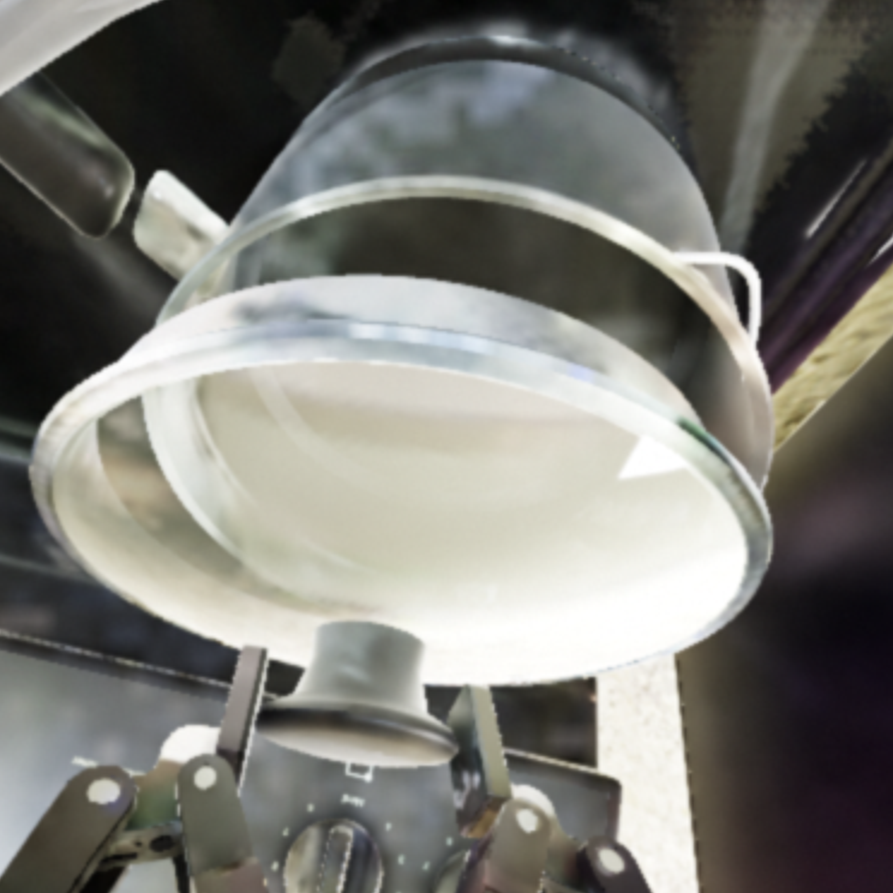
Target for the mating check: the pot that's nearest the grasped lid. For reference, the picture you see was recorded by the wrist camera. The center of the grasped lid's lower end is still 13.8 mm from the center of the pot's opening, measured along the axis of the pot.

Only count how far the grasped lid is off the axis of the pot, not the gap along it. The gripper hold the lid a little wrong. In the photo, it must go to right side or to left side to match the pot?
Right side
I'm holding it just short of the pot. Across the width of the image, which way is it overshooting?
To the left.
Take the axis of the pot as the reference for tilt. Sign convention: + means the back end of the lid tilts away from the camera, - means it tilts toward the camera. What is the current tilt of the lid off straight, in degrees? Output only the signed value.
+5
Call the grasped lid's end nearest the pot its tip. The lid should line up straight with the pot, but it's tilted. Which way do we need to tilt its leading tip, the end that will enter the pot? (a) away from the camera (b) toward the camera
a
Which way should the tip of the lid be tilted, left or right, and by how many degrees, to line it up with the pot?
Right, 4 degrees
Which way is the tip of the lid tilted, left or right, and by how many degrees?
Left, 4 degrees
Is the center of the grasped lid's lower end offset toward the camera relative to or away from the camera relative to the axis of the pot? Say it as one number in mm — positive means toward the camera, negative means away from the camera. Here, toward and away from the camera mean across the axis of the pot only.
-1
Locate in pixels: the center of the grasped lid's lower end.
(388, 533)
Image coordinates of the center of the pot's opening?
(420, 507)
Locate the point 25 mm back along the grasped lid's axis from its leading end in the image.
(379, 598)
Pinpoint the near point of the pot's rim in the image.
(497, 196)
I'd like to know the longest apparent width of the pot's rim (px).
614
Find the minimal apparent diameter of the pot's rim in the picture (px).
434
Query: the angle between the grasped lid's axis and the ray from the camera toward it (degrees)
59
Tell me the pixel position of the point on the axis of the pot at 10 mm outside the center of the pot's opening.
(415, 528)
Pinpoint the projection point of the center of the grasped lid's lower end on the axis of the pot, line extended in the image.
(414, 537)
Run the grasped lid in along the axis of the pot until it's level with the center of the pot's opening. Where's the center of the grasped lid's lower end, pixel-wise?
(395, 503)
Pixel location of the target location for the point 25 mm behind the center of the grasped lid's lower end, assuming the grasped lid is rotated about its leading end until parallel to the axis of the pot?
(374, 594)
